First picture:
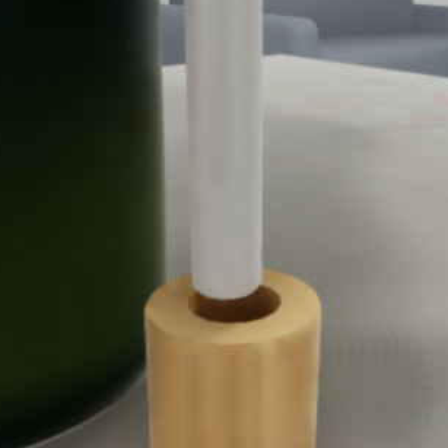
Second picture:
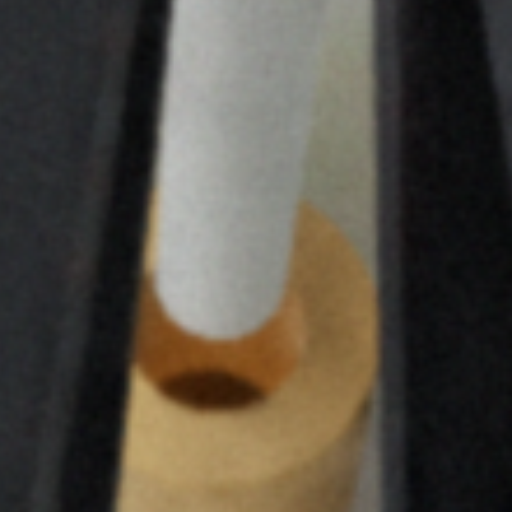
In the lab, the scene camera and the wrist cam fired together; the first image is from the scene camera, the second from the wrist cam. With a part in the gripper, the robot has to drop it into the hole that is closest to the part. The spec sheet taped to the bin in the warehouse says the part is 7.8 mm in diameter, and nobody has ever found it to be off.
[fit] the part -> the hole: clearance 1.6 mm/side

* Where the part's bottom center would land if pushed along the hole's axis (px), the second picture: (218, 299)
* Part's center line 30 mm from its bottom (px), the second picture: (241, 77)
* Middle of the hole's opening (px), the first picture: (234, 301)
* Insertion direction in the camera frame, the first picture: [-0.06, 0.95, 0.31]
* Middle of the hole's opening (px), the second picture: (215, 327)
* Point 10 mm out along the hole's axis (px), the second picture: (220, 266)
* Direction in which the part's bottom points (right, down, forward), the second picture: [-0.03, 0.44, 0.90]
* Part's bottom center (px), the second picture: (219, 283)
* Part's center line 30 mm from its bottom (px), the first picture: (223, 22)
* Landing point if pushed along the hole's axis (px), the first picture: (227, 307)
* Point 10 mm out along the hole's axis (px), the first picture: (234, 223)
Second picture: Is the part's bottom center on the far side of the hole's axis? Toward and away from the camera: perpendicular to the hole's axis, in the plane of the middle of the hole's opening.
Yes
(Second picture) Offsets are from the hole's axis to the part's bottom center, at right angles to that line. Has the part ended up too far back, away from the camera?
Yes
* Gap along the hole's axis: 2.7 mm
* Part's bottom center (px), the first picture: (227, 286)
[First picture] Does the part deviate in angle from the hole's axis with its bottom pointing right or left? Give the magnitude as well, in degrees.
Right, 0.5°
